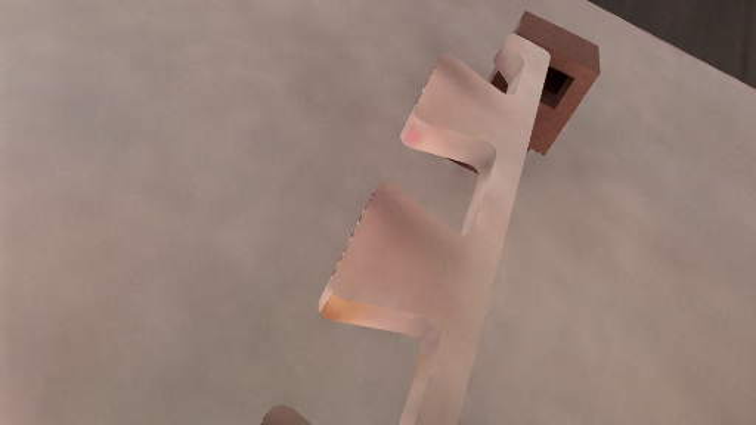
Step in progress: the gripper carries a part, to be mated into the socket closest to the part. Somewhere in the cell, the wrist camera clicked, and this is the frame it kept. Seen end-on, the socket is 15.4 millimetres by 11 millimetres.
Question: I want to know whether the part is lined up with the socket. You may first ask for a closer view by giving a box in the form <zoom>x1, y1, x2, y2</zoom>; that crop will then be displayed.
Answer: <zoom>420, 0, 630, 210</zoom>
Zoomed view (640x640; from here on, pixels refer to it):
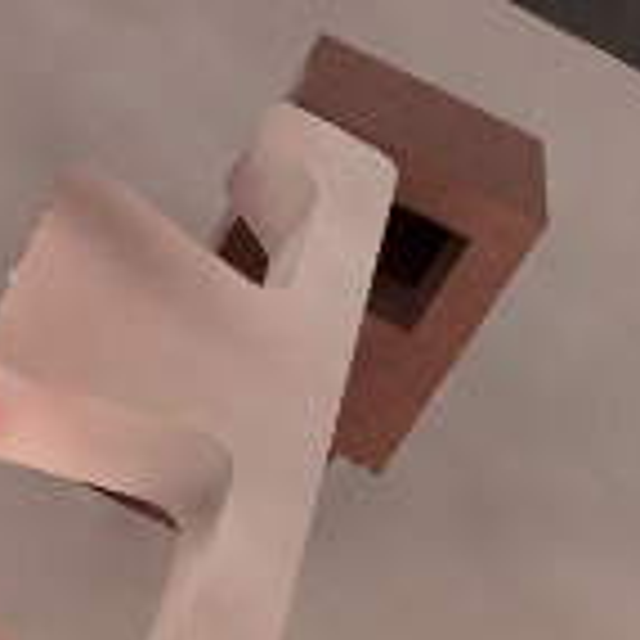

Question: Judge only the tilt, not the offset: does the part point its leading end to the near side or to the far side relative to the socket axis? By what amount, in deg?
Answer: near side, 15°

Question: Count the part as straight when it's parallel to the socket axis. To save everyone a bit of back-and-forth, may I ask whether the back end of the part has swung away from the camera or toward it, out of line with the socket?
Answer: Away

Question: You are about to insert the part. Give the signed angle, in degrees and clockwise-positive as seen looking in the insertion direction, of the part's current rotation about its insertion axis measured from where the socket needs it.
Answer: +3°

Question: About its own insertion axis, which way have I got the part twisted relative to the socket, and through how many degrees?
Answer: Clockwise, through 3 degrees.

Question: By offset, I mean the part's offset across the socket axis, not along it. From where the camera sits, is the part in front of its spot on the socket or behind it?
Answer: in front

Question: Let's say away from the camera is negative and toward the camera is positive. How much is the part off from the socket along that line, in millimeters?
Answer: +10.4 mm

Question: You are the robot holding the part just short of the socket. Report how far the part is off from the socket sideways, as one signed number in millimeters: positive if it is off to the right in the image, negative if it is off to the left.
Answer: -7.0 mm

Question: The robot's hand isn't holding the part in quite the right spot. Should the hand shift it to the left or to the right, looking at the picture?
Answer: It should shift it to the right.

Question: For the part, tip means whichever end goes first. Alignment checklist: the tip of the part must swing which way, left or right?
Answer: left
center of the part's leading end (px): (313, 164)
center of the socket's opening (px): (370, 252)
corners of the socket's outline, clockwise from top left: (328, 167), (472, 239), (411, 334), (273, 265)
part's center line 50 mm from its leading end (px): (201, 530)
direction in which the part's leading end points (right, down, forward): [0.33, -0.71, 0.62]
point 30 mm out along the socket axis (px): (349, 373)
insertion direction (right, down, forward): [0.29, -0.53, 0.80]
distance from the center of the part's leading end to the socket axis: 12.6 mm
